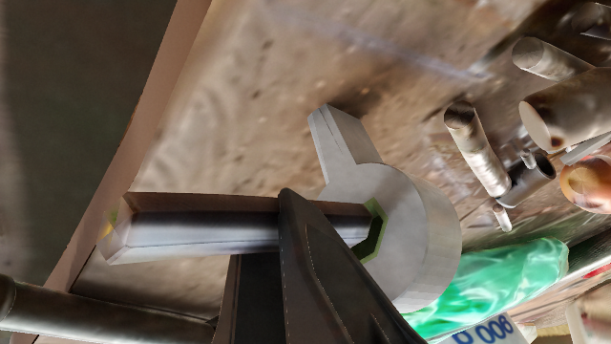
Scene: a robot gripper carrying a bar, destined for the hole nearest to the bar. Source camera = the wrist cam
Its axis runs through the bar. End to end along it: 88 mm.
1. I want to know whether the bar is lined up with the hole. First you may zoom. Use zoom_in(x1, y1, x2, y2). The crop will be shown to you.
zoom_in(220, 134, 430, 344)
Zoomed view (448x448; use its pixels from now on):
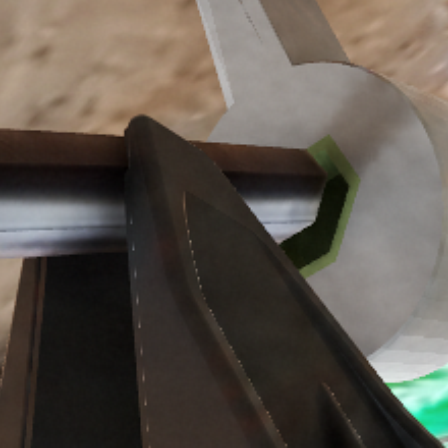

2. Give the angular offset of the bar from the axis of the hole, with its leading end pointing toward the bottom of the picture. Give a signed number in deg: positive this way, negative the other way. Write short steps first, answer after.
Leading end at (296, 196)
50 mm back along its center line: (69, 199)
If it were straight, that would be at (44, 138)
The difference has a component of 53.4 px toward the bottom of the picture
At about 8.75 px/mm, that's 53.4 / 8.75 = 6.1 mm
Its tail end leans asin(6.1 / 50) = 7° that way, so its leading end points toward the top of the picture
Answer: -7

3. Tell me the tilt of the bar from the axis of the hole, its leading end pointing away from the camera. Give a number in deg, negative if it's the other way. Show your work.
If it were straight, the bar would be seen about 37° from end-on
It's seen about 31° from end-on
Its tail end leans 37 - 31 = 6° nearer to the camera, so its leading end points further from the camera
Answer: 6
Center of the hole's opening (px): (302, 215)
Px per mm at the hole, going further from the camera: 5.5
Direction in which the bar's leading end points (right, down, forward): [0.59, 0.07, 0.80]
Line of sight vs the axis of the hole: 36 deg
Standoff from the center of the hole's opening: 2.2 mm
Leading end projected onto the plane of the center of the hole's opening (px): (304, 198)
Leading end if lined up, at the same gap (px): (294, 213)
